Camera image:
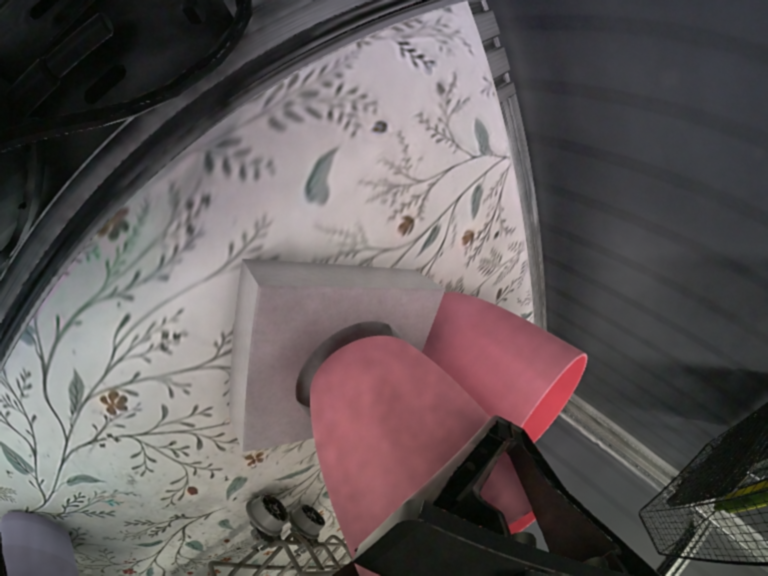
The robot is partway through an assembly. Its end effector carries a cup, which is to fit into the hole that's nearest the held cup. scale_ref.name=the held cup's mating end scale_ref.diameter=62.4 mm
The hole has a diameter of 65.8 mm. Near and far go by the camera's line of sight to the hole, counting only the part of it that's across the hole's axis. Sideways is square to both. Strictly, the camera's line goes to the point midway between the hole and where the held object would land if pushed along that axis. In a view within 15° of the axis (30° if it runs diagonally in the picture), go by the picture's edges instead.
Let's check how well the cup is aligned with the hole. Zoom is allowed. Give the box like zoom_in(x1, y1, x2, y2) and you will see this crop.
zoom_in(230, 240, 540, 550)
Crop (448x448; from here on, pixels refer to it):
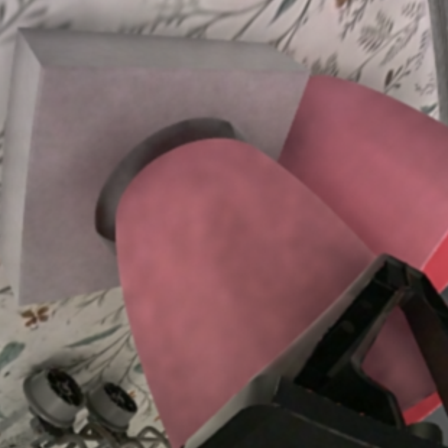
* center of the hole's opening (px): (178, 195)
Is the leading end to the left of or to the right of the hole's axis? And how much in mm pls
right, 3.3 mm
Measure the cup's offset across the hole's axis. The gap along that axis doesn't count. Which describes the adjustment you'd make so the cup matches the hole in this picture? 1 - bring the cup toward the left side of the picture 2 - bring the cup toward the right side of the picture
1
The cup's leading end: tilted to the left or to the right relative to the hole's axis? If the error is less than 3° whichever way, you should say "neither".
right
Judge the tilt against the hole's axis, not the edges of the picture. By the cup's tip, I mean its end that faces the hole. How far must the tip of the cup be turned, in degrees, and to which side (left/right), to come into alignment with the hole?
10 degrees, left
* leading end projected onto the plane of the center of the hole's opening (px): (186, 190)
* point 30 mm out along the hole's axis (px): (225, 249)
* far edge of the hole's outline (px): (211, 232)
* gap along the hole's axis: 4.6 mm
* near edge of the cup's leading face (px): (157, 154)
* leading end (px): (192, 198)
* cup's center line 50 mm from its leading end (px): (255, 309)
